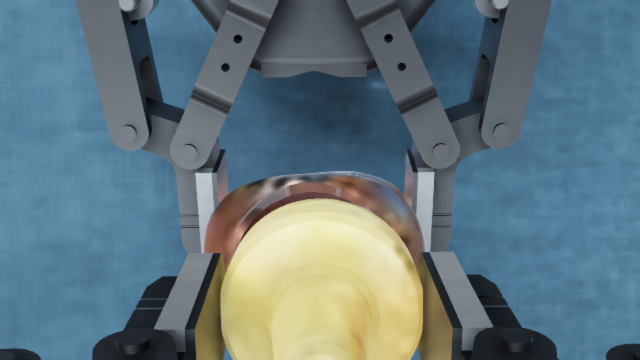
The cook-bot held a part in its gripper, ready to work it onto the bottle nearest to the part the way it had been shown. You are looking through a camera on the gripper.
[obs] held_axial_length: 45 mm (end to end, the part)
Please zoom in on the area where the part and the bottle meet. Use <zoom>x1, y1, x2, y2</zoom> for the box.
<zoom>160, 70, 450, 360</zoom>
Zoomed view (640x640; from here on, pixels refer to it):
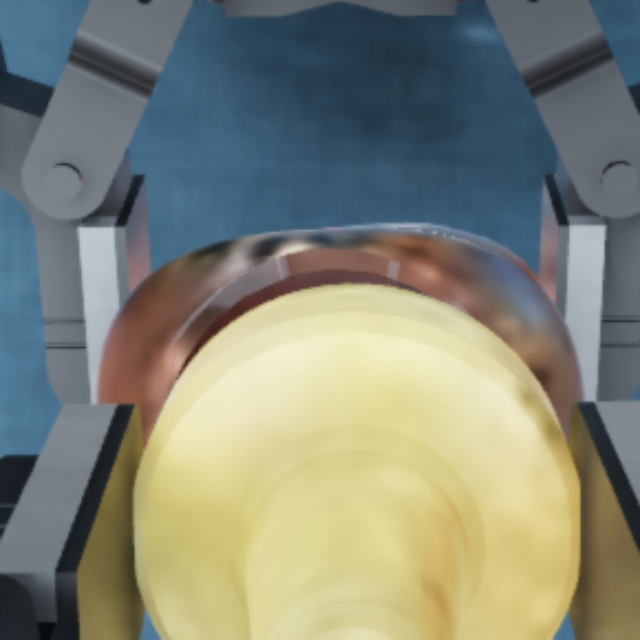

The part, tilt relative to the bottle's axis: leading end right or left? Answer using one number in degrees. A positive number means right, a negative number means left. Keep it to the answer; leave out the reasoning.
0

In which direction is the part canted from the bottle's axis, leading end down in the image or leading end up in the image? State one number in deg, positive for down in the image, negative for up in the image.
-9

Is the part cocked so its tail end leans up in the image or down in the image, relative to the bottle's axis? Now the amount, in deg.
down, 9°

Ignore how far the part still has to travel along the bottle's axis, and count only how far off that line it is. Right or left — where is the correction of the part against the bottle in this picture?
Left

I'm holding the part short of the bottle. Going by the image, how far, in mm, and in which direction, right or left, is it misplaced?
1.9 mm, right

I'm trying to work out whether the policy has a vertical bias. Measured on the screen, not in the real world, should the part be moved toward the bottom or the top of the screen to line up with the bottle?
Top

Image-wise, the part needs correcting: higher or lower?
Higher
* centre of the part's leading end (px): (356, 489)
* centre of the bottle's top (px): (338, 448)
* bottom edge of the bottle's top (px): (338, 625)
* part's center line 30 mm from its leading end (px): (356, 600)
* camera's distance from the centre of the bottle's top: 17.1 cm
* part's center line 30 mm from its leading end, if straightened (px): (356, 543)
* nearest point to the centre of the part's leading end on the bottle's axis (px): (337, 457)
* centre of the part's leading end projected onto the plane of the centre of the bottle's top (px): (357, 478)
